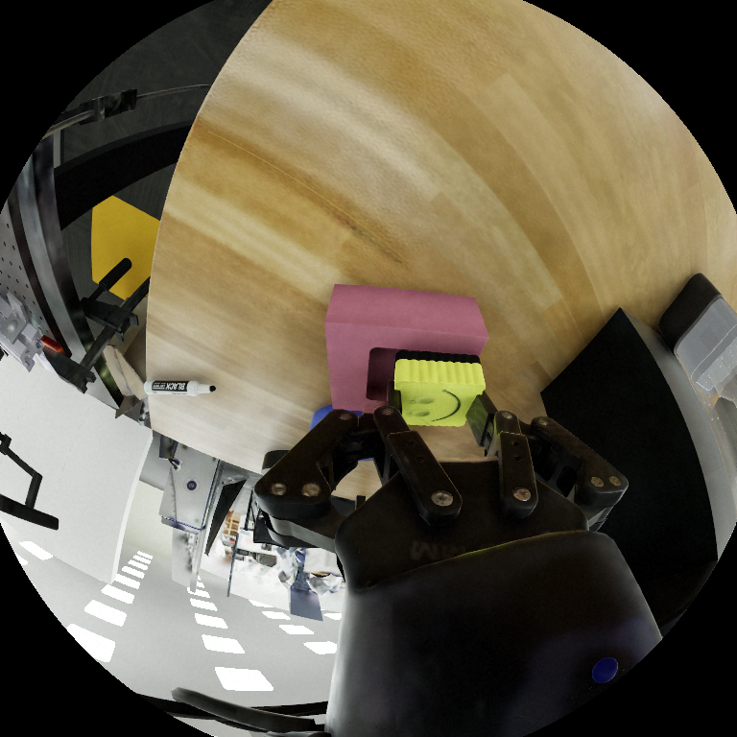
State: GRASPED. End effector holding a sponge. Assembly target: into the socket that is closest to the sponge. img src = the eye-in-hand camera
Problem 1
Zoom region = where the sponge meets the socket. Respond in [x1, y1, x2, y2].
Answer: [350, 260, 590, 500]
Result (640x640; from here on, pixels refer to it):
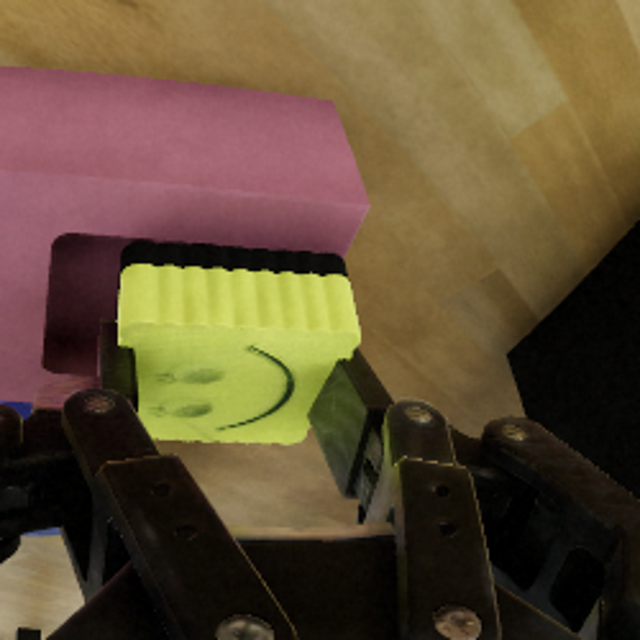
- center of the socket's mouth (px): (160, 319)
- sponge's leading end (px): (219, 315)
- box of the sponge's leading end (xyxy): [109, 238, 349, 375]
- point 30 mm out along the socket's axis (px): (164, 427)
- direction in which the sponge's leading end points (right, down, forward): [0.08, -0.78, 0.62]
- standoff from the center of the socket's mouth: 0.14 cm
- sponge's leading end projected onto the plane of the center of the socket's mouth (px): (219, 310)
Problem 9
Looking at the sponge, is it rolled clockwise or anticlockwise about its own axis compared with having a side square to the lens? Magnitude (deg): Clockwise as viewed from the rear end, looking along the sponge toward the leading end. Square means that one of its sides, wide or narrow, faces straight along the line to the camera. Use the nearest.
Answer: clockwise, 12 degrees
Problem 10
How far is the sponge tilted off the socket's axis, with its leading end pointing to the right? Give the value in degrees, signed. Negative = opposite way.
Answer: +1
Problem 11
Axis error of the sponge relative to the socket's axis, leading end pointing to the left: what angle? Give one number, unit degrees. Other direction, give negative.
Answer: -1
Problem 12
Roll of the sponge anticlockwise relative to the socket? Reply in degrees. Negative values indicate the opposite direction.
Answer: +4
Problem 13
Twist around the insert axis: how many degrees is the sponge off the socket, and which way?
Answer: 4°, counterclockwise
